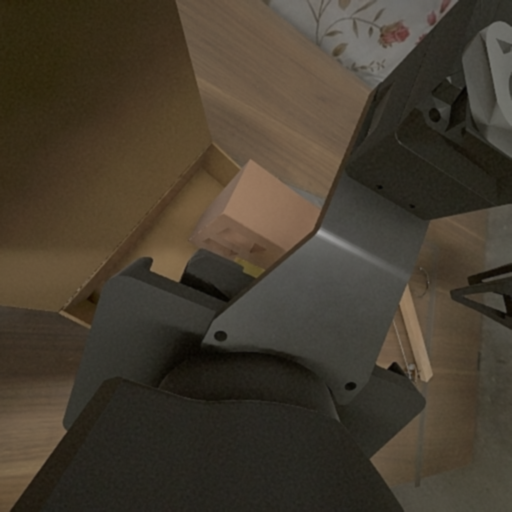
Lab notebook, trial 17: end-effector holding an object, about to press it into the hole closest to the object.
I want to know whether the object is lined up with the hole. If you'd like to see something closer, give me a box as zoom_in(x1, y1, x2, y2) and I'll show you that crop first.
zoom_in(170, 160, 330, 320)
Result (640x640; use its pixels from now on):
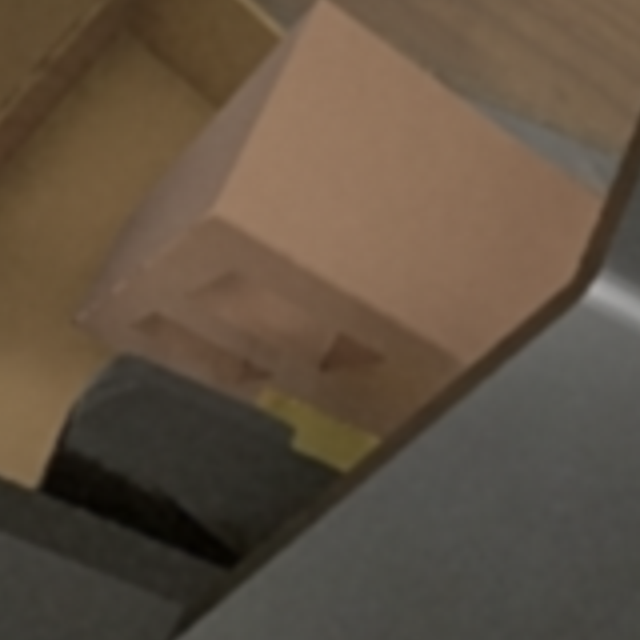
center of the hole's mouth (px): (281, 326)
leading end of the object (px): (343, 423)
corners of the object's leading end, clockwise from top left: (263, 386), (397, 447), (437, 467), (277, 393)
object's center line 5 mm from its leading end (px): (332, 448)
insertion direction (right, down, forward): [0.40, -0.89, 0.22]
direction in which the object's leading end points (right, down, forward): [0.42, -0.91, 0.03]
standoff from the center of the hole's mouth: 12.9 mm
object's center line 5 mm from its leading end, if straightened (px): (332, 448)
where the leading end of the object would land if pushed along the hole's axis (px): (371, 360)

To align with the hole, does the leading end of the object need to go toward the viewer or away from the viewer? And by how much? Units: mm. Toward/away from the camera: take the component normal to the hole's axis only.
Can't tell exactly from this view: somewhere between 2.0 mm away and 15.0 mm away. I'd look again from closer, or from another side.

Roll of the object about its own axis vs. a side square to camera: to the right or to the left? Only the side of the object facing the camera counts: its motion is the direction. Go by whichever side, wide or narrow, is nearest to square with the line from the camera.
right

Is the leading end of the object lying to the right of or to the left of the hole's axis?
right

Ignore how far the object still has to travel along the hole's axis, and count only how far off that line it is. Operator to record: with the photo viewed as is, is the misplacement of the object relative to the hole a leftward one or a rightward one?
Rightward

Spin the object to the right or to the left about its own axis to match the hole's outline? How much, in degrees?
11° right

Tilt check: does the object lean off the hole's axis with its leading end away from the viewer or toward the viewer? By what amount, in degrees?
11° toward

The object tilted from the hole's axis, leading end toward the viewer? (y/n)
yes
